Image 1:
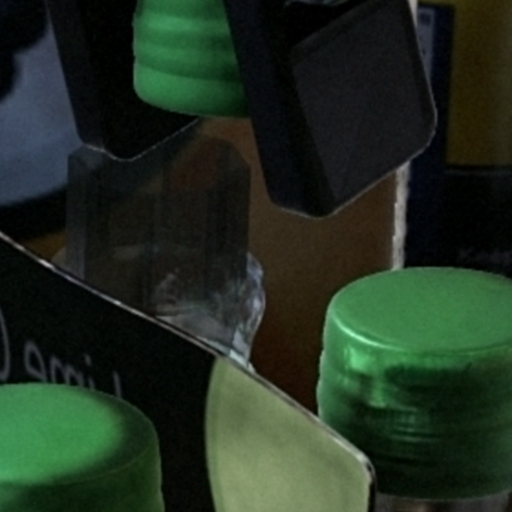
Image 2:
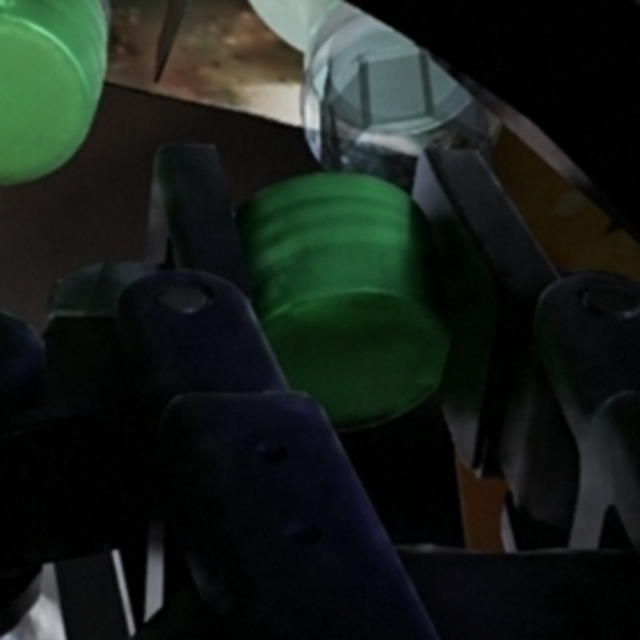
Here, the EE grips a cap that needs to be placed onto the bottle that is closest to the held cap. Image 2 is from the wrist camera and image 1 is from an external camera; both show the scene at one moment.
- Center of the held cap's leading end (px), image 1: x=245, y=99
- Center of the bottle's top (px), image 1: x=158, y=161
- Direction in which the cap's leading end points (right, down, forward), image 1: [-0.04, 0.98, 0.20]
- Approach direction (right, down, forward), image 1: [-0.04, 0.92, 0.38]
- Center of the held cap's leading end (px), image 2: x=319, y=247
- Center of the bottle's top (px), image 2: x=409, y=180
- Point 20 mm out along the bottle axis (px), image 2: x=421, y=289
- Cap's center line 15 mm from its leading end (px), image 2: x=337, y=349
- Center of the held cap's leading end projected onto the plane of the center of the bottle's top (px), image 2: x=318, y=195
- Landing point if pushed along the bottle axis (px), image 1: x=242, y=181

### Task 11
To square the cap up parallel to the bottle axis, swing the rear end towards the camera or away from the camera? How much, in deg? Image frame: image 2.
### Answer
Towards, 10°

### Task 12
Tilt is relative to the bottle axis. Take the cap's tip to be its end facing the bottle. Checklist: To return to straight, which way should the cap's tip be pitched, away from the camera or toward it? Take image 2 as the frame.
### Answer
The tip should be pitched 10° away from the camera.

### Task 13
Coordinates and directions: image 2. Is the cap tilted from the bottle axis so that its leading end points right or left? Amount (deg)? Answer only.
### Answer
Left, 6°

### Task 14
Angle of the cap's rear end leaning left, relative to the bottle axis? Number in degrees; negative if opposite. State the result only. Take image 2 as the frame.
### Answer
-6

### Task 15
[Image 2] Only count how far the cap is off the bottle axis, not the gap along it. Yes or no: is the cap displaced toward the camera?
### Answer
No
